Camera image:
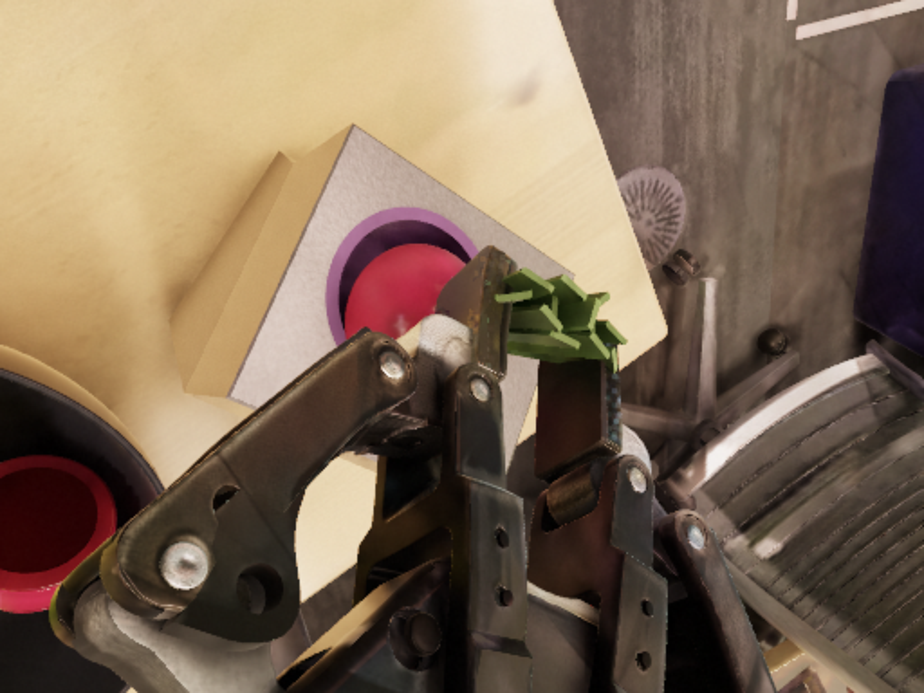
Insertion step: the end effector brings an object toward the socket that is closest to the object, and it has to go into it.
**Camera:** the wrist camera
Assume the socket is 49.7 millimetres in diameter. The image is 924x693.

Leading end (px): [420, 325]
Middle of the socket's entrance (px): [415, 302]
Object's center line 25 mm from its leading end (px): [462, 322]
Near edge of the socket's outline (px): [339, 311]
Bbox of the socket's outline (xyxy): [339, 219, 483, 384]
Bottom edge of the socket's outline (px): [426, 384]
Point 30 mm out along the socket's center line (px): [470, 293]
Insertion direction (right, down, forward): [-0.54, 0.03, 0.84]
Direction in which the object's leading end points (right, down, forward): [-0.51, 0.01, 0.86]
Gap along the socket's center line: 0.9 mm
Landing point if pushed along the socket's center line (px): [418, 325]
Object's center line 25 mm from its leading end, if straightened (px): [465, 320]

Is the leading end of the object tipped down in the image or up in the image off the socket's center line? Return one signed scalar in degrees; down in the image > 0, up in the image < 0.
-1

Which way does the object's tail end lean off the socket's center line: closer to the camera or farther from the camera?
Closer
